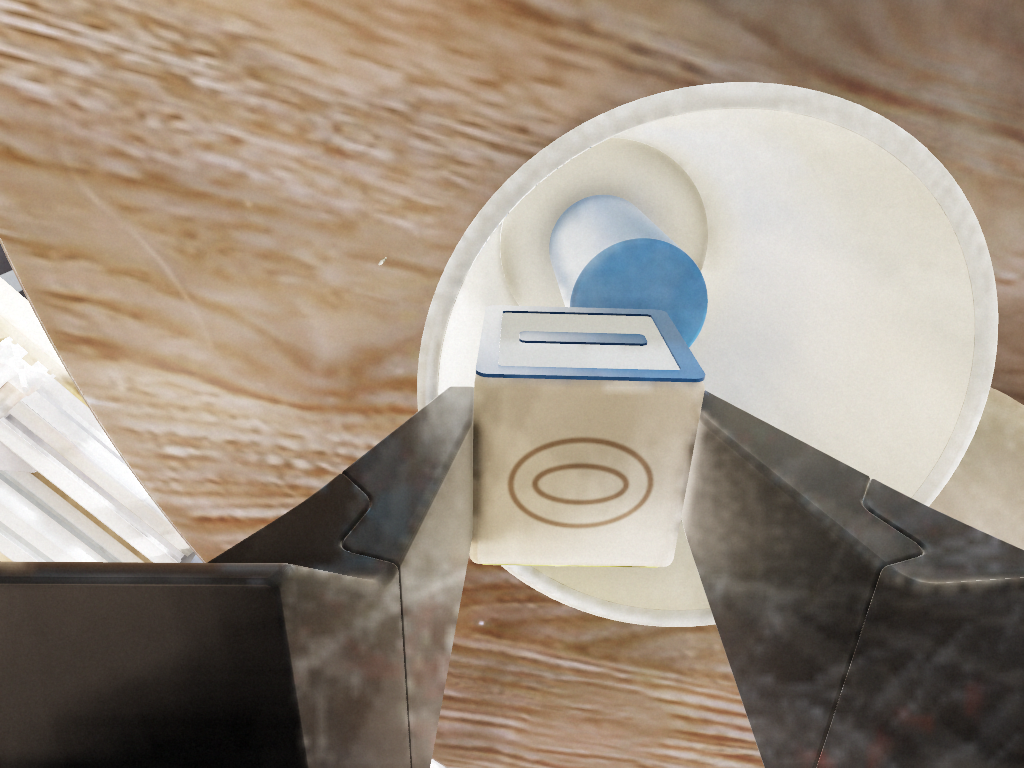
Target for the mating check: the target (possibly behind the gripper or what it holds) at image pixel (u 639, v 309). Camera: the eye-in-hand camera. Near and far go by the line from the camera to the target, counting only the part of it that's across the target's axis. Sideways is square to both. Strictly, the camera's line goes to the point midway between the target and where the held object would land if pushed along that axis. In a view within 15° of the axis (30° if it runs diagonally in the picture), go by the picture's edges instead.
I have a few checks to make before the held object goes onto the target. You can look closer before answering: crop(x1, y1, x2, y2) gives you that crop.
crop(330, 50, 880, 600)
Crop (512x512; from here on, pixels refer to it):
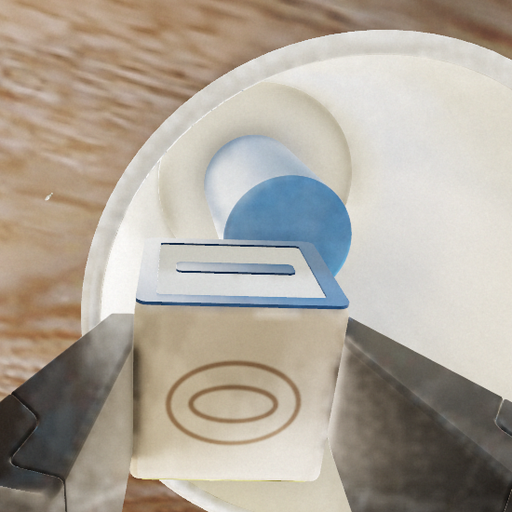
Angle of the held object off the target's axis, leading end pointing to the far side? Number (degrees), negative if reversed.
-3
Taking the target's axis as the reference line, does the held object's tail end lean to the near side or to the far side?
far side
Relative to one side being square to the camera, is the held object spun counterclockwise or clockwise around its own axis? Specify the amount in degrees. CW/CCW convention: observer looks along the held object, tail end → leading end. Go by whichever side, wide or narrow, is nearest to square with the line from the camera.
clockwise, 14°
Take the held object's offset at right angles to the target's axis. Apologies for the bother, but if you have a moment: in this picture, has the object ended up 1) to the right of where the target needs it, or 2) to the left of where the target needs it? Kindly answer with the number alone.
2
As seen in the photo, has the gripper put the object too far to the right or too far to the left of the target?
It has put it too far to the left.
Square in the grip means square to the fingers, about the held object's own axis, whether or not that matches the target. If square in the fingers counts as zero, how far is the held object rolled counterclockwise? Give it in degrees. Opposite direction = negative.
-1
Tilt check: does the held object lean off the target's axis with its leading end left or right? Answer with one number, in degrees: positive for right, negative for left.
+2
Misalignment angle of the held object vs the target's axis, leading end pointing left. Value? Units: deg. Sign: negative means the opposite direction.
-2
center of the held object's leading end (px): (221, 318)
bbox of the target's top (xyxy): [223, 176, 352, 301]
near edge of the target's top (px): (263, 182)
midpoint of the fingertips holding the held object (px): (215, 345)
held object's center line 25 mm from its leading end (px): (235, 393)
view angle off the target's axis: 21°
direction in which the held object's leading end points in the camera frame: [-0.02, -0.44, 0.90]
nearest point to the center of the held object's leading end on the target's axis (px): (323, 295)
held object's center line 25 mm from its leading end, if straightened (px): (238, 385)
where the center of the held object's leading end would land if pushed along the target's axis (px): (206, 259)
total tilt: 3°
